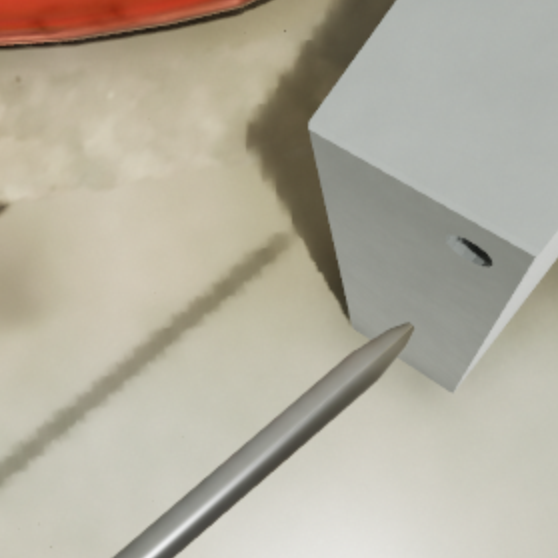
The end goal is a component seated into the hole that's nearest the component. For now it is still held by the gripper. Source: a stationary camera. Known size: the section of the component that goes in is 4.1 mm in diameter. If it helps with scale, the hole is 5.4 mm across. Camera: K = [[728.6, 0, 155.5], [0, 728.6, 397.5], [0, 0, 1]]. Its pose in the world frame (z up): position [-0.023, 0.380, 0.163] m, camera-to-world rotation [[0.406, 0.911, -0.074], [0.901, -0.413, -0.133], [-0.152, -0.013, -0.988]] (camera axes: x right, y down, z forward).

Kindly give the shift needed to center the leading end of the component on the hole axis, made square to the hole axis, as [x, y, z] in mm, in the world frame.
[0.1, 0.0, 0.0]
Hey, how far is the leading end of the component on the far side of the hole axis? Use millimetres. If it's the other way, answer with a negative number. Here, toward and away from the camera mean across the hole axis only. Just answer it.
0
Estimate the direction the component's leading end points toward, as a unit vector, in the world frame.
[-0.29, 0.95, -0.11]
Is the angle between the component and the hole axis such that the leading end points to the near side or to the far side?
far side
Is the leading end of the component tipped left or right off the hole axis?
right
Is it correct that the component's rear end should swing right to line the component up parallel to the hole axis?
yes
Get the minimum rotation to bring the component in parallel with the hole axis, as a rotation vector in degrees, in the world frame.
[6, 3, 13]
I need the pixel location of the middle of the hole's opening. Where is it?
(468, 251)
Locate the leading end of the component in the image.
(411, 326)
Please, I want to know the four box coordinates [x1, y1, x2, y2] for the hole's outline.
[444, 234, 492, 267]
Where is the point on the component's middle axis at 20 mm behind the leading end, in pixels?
(262, 454)
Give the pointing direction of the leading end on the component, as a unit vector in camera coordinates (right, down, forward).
[0.76, -0.65, 0.01]
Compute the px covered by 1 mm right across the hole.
10.2
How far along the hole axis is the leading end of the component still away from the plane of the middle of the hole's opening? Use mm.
9 mm
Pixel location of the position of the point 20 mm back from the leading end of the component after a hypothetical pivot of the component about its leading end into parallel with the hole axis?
(293, 482)
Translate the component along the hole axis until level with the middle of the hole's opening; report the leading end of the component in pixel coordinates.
(468, 250)
